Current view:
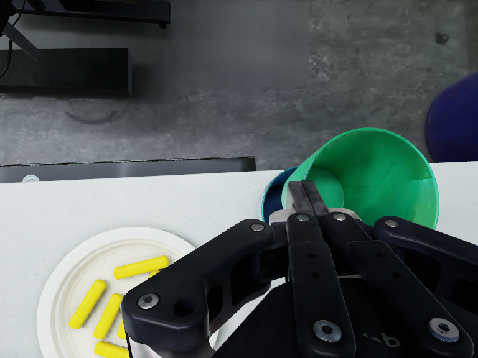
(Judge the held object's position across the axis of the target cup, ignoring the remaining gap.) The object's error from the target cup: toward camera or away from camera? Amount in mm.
Toward camera, 6 mm.

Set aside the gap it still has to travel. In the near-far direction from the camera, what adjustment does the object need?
Move it farther from the camera.

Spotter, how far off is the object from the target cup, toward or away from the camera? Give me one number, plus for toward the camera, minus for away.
+6 mm

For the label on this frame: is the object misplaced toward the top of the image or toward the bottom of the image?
Top
